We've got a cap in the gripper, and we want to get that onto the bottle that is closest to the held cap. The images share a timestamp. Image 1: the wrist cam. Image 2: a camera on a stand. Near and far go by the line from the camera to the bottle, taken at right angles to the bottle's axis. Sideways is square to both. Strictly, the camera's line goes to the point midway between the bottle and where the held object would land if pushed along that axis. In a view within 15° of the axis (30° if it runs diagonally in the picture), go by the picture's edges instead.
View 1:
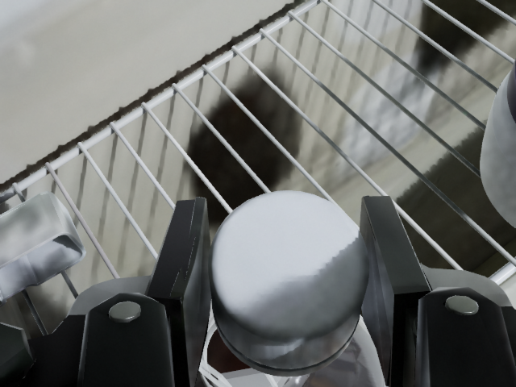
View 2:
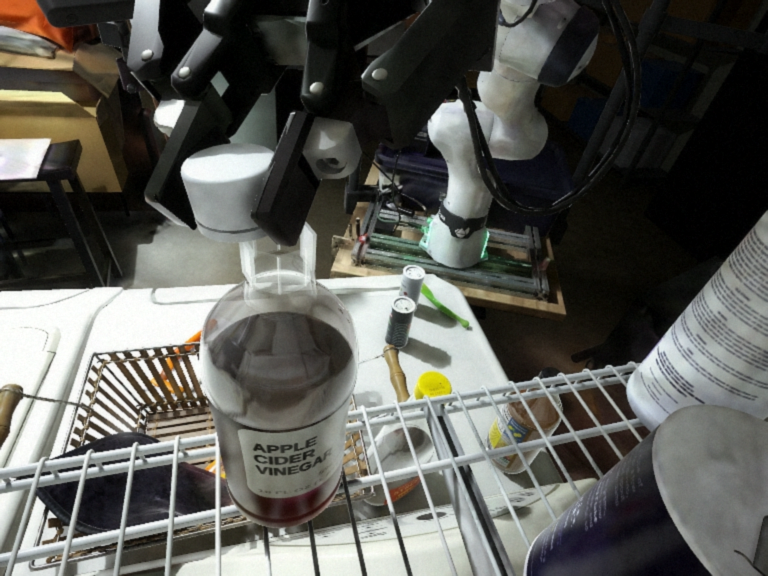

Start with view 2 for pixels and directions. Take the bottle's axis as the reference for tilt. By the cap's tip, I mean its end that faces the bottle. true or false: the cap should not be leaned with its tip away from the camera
false

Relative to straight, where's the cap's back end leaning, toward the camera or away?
It's leaning away from the camera.

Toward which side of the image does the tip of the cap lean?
Right

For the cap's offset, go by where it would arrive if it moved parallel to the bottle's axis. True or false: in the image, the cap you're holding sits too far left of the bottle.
True

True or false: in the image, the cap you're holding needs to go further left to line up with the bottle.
False

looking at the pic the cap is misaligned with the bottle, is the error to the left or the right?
to the left

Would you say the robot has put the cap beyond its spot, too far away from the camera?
Yes
